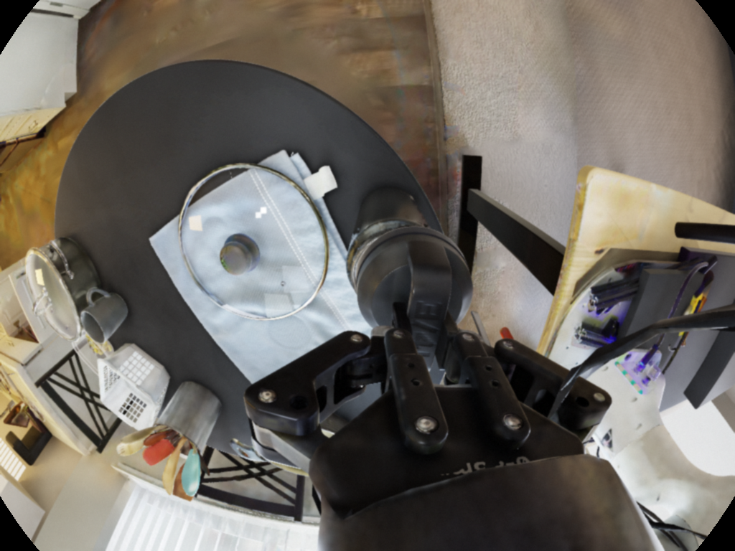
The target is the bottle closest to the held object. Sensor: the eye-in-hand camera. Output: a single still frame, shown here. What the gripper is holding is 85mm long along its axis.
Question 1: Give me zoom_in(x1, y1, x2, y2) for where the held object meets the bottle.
zoom_in(320, 160, 510, 350)
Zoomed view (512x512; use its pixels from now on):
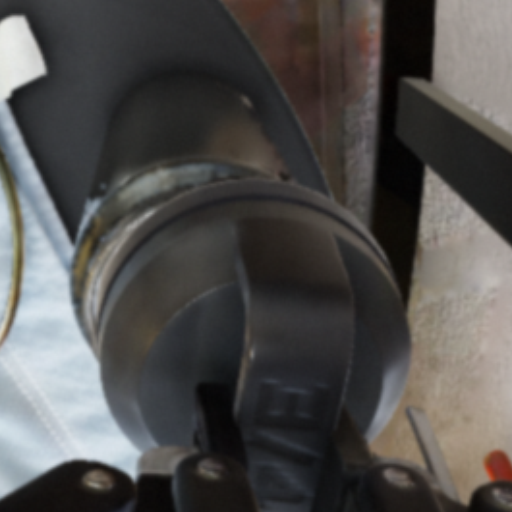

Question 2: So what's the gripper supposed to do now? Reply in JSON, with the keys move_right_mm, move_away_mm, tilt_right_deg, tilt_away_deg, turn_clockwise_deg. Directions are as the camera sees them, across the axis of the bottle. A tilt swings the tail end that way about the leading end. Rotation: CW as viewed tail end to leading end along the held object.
{"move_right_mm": -11.8, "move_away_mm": 10.2, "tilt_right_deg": 1, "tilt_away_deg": -1, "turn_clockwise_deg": 0}

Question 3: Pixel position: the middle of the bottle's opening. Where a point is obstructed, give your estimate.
[205, 314]

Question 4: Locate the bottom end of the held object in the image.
[242, 288]

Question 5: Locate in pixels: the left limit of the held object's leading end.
[126, 306]

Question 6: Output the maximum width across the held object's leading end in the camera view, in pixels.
234 px

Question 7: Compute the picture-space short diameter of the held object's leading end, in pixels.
210 px

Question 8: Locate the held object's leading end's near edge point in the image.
[224, 176]

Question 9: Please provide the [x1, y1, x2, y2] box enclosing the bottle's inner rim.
[90, 204, 320, 411]

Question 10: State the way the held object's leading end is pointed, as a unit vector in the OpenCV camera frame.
[0.05, -0.45, 0.89]

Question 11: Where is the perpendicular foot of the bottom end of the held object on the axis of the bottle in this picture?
[206, 325]

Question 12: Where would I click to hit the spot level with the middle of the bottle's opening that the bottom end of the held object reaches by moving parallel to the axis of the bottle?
[239, 277]
